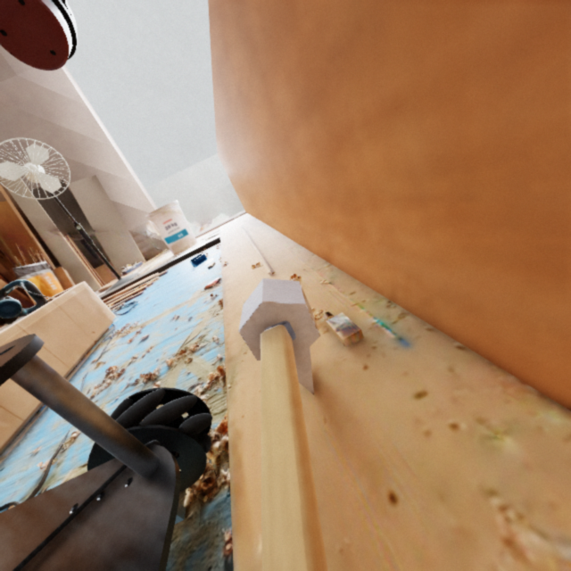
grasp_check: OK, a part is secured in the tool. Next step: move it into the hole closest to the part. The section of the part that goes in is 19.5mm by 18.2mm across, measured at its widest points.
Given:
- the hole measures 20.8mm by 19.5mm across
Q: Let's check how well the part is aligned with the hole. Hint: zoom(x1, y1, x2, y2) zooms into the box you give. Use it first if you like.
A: zoom(220, 300, 340, 420)
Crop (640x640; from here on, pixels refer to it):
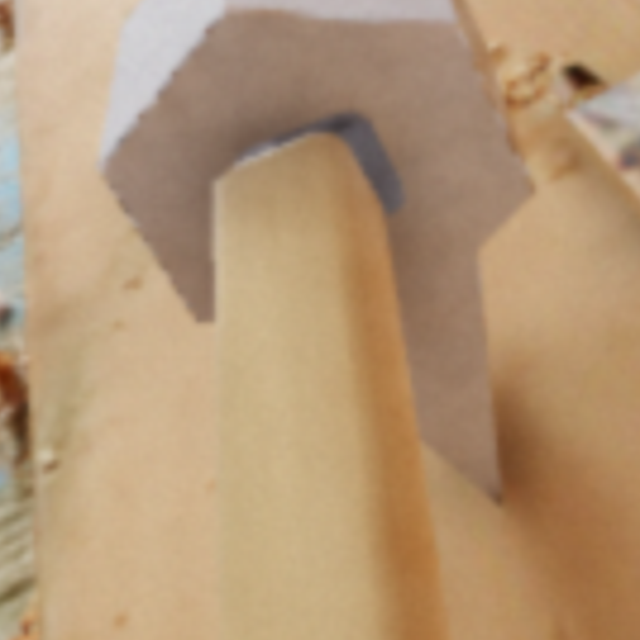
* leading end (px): [297, 186]
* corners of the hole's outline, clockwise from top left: [224, 158], [361, 103], [413, 205], [282, 256]
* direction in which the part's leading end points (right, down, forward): [-0.09, -0.47, 0.88]
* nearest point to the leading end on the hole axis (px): [322, 199]

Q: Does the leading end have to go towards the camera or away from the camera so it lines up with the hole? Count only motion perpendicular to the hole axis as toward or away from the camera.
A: away

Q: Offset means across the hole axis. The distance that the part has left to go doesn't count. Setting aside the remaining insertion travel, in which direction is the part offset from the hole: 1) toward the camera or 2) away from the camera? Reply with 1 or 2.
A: 1
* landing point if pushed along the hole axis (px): [296, 170]
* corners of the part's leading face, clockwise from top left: [212, 168], [332, 119], [380, 204], [265, 250]

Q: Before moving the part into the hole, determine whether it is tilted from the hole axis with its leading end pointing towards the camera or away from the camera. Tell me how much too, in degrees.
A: towards, 3°
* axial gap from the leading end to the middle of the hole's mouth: 3.8 mm
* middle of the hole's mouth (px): [320, 182]
